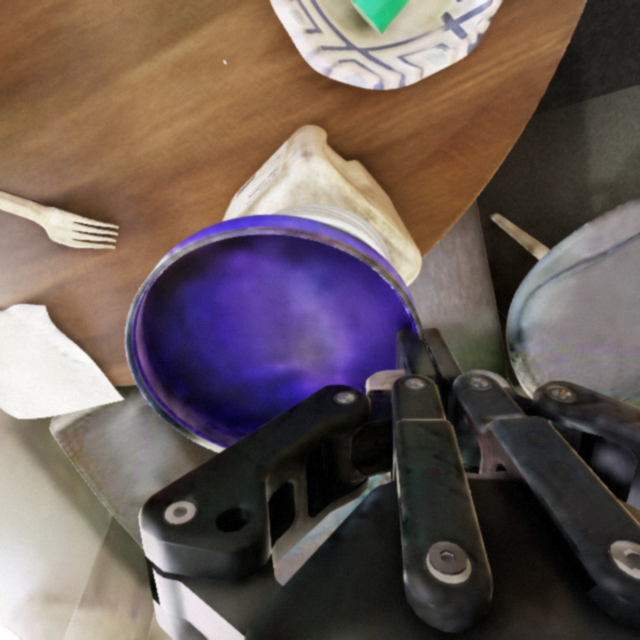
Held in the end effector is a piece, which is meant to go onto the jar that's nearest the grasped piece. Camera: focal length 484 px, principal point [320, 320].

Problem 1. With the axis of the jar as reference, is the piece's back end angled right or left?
Left
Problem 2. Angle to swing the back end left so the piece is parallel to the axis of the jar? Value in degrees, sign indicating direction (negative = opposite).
-4
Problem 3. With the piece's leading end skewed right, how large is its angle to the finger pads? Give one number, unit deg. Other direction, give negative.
2
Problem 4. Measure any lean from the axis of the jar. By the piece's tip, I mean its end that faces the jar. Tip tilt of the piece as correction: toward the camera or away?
As correction, the tip should be tilted 5° away from the camera.
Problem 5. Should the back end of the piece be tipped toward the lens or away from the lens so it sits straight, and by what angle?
Toward the lens, 5°
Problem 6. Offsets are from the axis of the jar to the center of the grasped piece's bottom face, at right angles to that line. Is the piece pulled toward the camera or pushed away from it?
pulled
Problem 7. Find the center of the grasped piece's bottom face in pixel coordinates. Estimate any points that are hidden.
[278, 344]
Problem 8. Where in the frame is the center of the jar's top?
[312, 295]
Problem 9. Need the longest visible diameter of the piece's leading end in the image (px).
280 px
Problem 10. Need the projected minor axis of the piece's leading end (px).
223 px
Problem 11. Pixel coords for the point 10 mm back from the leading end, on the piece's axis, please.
[275, 362]
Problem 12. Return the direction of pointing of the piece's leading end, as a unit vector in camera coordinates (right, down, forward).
[0.05, -0.58, 0.82]
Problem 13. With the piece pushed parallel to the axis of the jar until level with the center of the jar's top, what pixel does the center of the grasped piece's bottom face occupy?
[285, 258]
